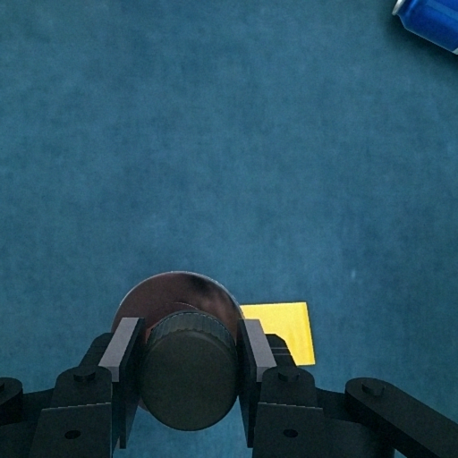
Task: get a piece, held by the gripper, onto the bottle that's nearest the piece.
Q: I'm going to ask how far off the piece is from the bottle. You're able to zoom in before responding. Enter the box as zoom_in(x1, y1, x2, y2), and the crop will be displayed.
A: zoom_in(100, 250, 280, 430)
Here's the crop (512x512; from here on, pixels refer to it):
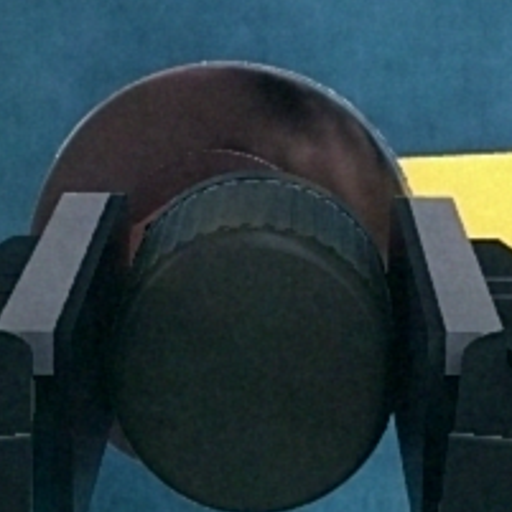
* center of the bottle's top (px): (213, 279)
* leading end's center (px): (259, 302)
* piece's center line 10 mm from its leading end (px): (256, 338)
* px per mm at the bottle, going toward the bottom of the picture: 8.8
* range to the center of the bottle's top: 16.3 cm
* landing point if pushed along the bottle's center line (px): (258, 299)
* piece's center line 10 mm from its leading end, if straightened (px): (259, 308)

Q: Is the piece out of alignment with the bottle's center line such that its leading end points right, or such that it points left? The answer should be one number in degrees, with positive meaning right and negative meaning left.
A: 1

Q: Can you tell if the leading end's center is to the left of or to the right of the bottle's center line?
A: right

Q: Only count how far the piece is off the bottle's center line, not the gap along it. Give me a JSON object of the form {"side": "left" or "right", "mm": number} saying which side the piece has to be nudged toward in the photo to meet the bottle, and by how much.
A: {"side": "left", "mm": 5}

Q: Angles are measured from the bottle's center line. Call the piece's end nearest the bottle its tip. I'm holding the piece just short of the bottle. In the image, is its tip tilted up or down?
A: Up

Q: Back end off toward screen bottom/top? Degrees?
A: Toward screen bottom, 17°

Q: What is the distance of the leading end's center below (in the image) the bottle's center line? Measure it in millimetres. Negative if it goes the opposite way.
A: 2

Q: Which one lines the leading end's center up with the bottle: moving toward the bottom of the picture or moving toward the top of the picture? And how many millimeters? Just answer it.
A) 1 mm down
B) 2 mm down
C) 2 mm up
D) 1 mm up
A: C
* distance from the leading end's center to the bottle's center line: 6 mm
